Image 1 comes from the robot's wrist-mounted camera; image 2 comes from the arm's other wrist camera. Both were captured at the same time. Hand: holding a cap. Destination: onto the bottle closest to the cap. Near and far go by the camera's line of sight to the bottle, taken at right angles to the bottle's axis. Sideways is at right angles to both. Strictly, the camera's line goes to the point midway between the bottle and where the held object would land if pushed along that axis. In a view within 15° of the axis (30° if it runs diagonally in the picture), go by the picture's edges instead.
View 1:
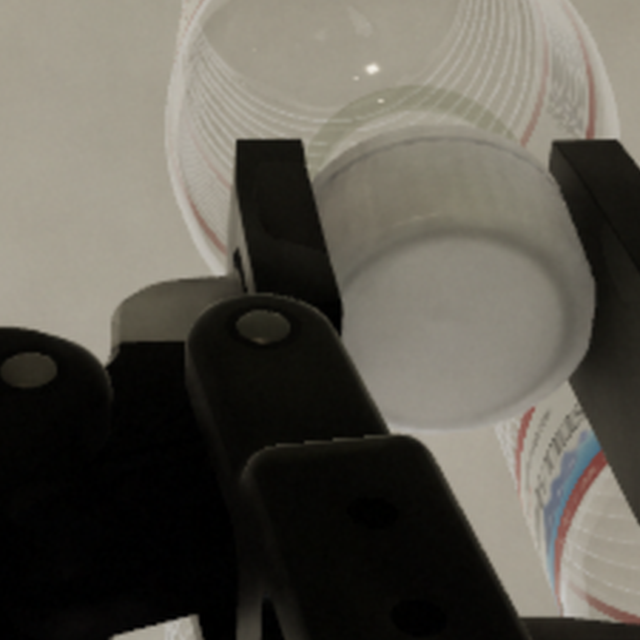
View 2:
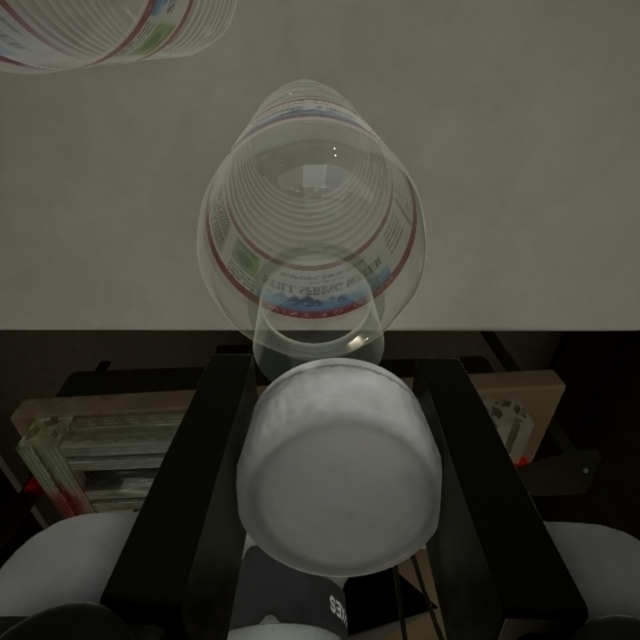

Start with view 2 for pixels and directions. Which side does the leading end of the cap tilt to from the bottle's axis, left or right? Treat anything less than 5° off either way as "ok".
ok
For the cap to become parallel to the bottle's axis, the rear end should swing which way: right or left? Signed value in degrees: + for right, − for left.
2
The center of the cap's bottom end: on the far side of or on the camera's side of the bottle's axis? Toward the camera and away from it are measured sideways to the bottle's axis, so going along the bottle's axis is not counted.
far side
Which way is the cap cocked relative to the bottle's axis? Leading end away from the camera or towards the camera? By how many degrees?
17° away
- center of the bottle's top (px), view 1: [414, 206]
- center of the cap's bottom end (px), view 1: [426, 239]
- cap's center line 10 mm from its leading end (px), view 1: [444, 299]
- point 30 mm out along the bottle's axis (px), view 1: [449, 297]
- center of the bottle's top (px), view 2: [316, 309]
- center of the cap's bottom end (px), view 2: [337, 435]
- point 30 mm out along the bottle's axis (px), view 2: [323, 416]
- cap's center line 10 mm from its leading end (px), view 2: [338, 478]
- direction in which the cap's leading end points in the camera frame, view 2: [0.02, -0.31, 0.95]
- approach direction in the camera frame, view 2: [-0.04, -0.57, 0.82]
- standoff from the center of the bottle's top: 0.0290 m
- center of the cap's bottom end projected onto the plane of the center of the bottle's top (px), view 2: [327, 331]
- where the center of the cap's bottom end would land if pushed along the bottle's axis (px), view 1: [396, 159]
